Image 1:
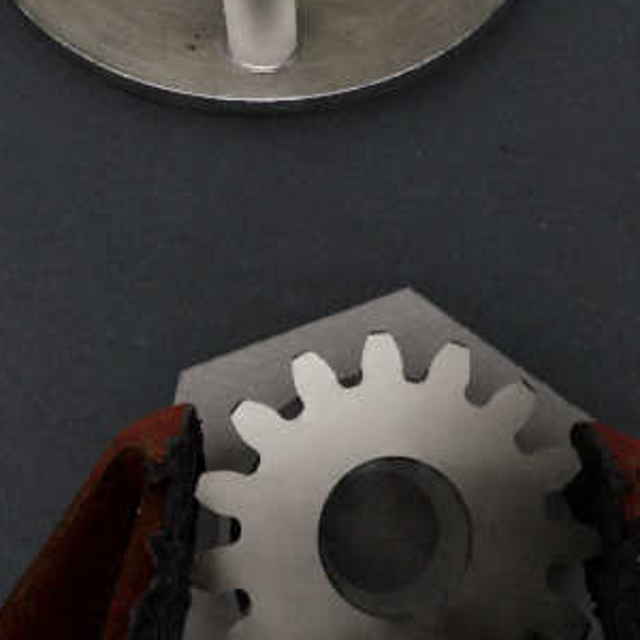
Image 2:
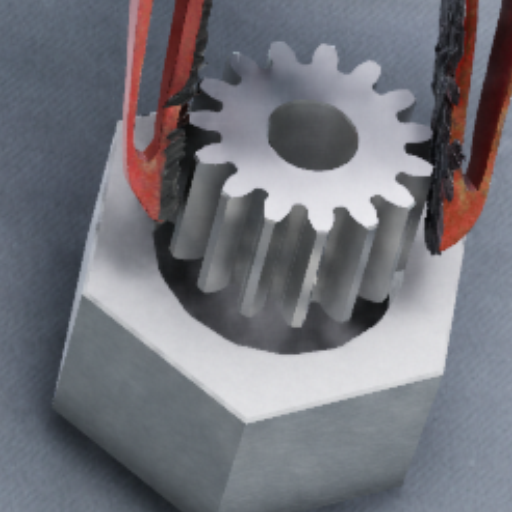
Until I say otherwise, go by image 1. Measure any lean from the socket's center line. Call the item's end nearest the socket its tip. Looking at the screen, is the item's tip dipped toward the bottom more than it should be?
No
